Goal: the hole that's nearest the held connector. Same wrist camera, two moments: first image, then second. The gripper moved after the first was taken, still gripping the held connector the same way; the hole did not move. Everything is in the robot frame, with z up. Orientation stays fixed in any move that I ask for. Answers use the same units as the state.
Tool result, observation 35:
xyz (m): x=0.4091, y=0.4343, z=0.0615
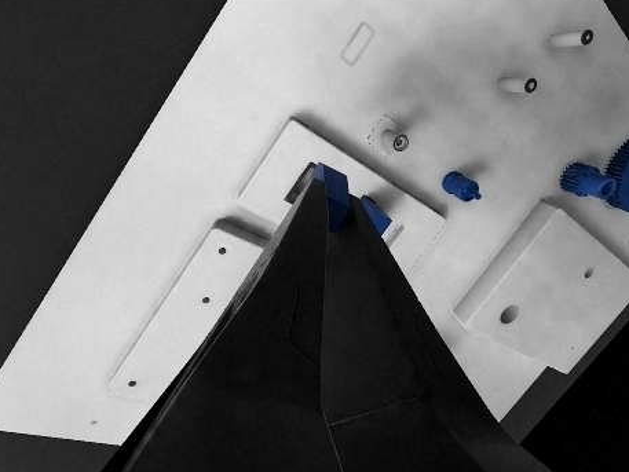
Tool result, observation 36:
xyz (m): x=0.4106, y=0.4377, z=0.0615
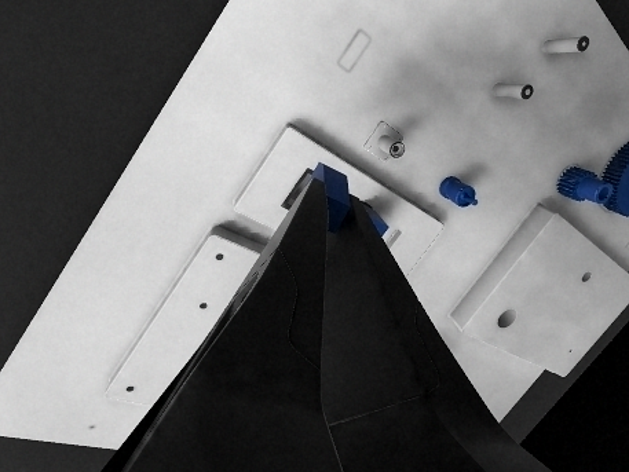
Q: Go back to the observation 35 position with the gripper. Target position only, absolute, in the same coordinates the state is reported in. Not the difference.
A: x=0.4091, y=0.4343, z=0.0615
